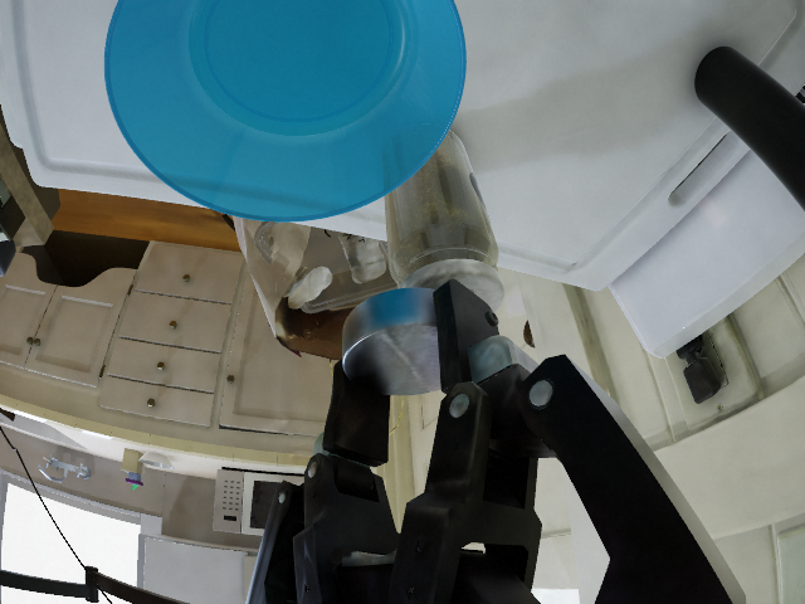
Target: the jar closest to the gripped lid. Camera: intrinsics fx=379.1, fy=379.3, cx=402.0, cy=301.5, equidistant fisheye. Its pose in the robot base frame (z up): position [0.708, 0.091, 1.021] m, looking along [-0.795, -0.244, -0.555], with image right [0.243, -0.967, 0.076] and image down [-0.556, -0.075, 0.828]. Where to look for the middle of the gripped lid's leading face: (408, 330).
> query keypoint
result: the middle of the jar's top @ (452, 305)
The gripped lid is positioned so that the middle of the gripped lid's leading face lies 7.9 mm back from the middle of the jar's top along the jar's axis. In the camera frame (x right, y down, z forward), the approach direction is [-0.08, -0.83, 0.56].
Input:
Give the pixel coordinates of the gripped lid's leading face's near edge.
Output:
(398, 287)
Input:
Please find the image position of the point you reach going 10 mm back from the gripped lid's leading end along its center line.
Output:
(410, 355)
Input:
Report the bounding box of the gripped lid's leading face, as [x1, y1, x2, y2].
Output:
[343, 286, 471, 364]
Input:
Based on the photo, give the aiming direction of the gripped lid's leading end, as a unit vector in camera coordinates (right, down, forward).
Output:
[-0.08, -0.76, 0.65]
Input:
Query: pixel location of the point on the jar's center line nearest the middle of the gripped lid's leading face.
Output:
(455, 324)
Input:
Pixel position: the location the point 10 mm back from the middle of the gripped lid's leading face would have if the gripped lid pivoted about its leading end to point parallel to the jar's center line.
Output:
(410, 356)
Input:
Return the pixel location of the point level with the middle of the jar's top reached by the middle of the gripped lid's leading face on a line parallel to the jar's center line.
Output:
(406, 311)
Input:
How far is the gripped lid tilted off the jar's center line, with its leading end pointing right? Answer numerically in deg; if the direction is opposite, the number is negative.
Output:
-1
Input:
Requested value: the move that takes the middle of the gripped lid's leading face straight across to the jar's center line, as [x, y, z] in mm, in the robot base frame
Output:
[5.7, -15.4, 0.0]
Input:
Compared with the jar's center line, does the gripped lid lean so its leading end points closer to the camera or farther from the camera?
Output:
farther
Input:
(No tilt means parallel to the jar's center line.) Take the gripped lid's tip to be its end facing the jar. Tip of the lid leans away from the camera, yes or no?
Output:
Yes
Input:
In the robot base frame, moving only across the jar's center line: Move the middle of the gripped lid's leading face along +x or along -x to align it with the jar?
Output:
+x
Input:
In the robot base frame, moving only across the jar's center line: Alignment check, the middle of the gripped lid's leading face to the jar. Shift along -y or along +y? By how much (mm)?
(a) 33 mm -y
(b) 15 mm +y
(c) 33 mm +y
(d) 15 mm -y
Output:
d
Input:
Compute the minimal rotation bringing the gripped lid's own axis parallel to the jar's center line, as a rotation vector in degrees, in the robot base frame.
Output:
[2, -7, 0]
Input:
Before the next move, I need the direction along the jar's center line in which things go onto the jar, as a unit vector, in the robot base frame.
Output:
[0.00, 0.00, -1.00]
